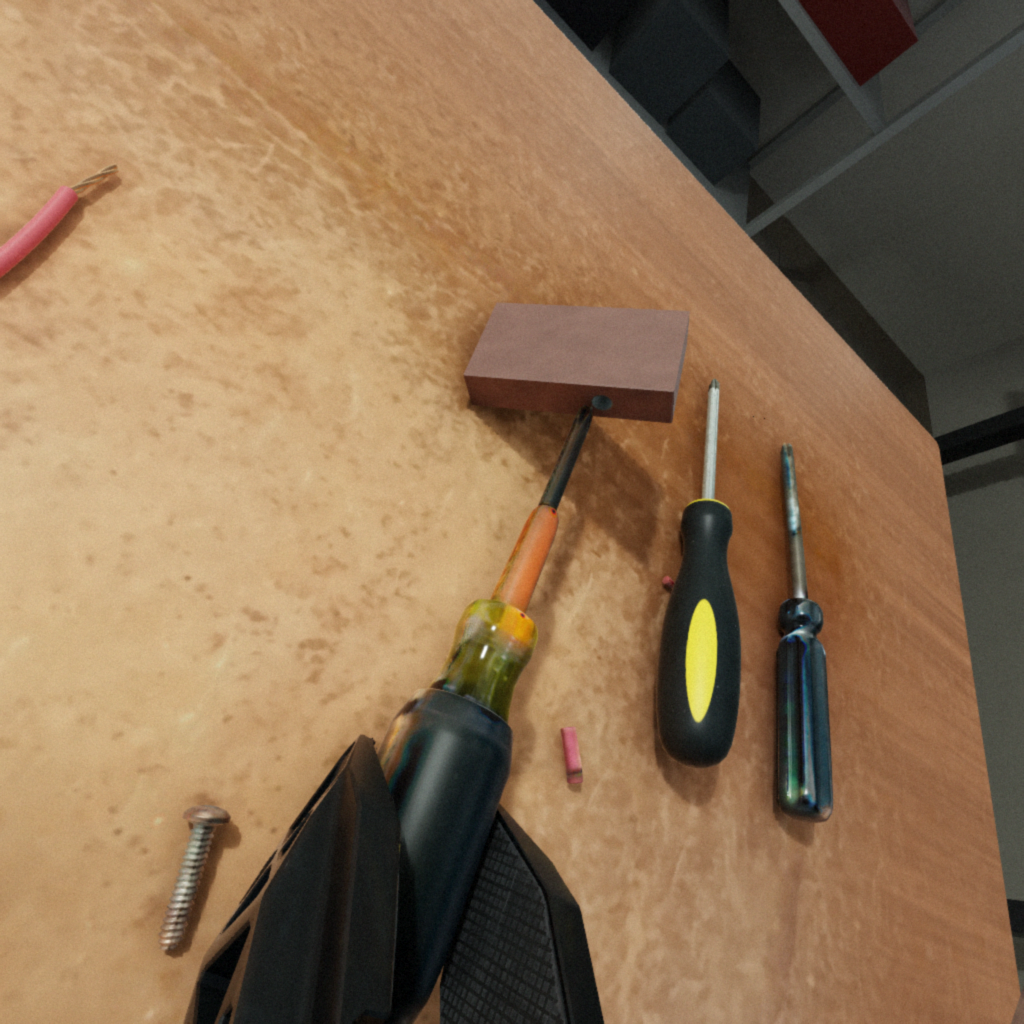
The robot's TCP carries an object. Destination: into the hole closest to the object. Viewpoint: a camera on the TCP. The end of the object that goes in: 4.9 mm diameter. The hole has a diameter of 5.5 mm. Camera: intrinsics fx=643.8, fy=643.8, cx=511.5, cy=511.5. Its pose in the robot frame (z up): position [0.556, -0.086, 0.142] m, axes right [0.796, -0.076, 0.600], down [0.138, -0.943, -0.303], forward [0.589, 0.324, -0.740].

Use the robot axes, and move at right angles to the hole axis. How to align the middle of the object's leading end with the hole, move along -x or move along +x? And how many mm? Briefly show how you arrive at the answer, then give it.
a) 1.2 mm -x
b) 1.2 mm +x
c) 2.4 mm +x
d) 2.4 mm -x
Move right ≈ 3.2 mm, along [0.76, -0.36, 0.55]
Move to the far side ≈ -2.4 mm, along [0.50, -0.23, -0.83]
x: 3.2 × 0.76 + -2.4 × 0.5 = 1.2 mm
So: b
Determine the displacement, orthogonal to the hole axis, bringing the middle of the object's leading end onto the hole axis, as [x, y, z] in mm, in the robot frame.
[1.2, -0.6, 3.8]
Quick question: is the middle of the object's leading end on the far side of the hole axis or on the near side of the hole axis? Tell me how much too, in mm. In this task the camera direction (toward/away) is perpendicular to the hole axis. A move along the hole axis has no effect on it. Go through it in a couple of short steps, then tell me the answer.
Leading end at (588, 408), hole at (601, 402)
Gap along the axis ≈ 1.0 mm
Pushed straight in, it lands at (589, 405)
Its miss has a component of 6.2 px to the far side
Scale that way ≈ 2.54 px/mm
Offset = 6.2 / 2.54 = 2.4 mm
So: 2.4 mm to the far side
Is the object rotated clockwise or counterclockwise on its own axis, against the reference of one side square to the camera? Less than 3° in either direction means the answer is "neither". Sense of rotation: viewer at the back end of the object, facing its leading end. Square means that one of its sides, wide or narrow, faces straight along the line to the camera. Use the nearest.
Counterclockwise
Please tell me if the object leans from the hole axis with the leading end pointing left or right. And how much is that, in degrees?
5° right
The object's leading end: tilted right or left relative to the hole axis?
Right
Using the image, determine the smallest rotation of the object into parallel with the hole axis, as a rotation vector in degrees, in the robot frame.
[-3, 1, 4]
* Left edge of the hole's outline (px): (592, 400)
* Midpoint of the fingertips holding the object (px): (443, 764)
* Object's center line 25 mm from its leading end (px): (560, 474)
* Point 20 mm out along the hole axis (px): (587, 456)
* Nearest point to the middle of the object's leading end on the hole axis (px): (601, 405)
